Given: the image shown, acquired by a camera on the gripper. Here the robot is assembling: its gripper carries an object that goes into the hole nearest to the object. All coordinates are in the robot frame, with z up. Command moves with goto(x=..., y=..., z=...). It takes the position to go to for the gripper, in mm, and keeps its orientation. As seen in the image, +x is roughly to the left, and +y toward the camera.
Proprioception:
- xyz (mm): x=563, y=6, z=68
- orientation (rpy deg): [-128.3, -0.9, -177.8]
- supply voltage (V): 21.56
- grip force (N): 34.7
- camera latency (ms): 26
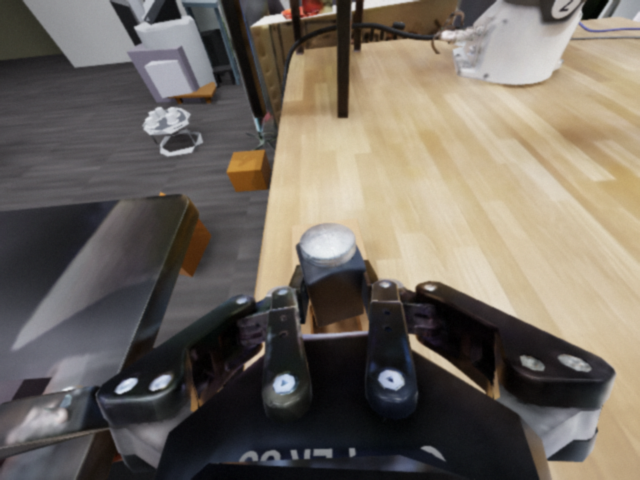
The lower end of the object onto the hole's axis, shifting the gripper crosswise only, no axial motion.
goto(x=562, y=24, z=68)
